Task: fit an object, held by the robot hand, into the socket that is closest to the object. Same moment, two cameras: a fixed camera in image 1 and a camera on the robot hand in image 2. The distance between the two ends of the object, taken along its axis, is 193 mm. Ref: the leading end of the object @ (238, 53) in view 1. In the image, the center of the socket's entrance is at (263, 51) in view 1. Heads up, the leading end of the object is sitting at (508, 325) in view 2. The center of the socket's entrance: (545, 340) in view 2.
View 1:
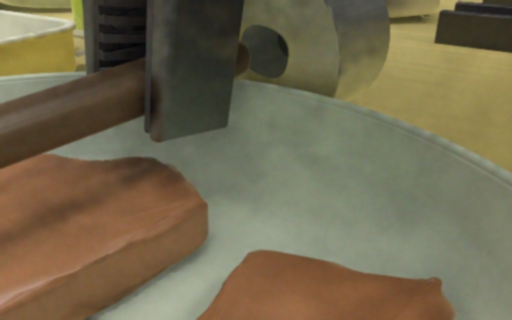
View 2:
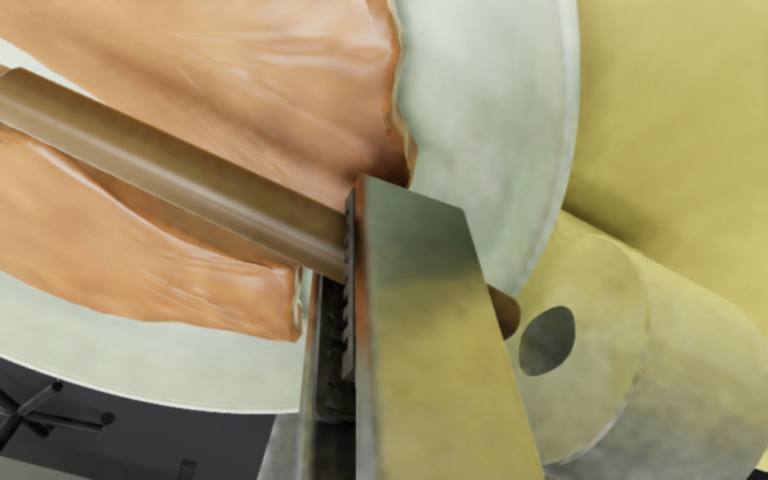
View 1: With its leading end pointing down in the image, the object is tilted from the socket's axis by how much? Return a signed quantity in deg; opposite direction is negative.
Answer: 0
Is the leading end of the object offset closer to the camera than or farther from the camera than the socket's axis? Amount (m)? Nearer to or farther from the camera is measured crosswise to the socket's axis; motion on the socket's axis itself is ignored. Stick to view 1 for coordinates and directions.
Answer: 0.000 m
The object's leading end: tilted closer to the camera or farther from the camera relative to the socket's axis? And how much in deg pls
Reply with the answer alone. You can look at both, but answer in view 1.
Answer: 0°
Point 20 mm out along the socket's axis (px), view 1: (220, 66)
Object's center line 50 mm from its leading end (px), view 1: (87, 103)
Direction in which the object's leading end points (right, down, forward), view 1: [0.62, -0.38, 0.69]
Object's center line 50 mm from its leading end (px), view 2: (294, 228)
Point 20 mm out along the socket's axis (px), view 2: (470, 307)
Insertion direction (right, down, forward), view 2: [0.88, 0.41, 0.23]
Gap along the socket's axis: 0.011 m
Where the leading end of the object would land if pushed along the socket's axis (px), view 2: (549, 343)
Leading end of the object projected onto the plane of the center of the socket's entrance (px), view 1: (260, 46)
